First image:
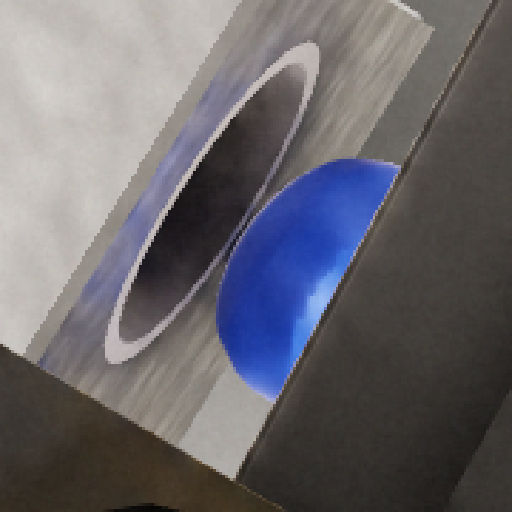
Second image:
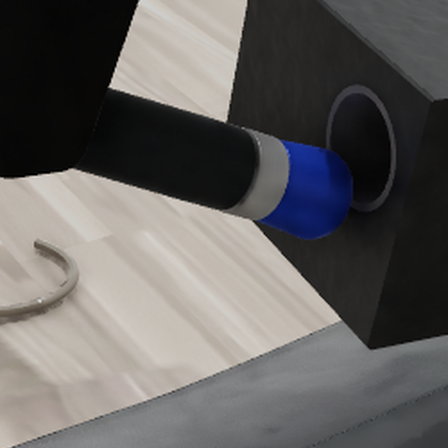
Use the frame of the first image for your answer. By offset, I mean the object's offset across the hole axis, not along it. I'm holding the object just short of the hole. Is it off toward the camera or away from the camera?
It's off away from the camera.
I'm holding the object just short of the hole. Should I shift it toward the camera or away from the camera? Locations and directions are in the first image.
I should shift it toward the camera.
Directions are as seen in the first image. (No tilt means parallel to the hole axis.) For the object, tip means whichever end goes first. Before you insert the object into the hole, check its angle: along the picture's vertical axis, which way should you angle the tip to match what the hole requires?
Down
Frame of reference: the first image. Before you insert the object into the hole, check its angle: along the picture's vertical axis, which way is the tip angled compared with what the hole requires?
Up
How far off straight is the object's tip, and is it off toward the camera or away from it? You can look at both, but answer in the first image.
20°, away from the camera
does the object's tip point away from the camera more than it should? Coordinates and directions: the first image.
yes
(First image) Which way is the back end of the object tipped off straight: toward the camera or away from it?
The back end is tipped toward the camera.
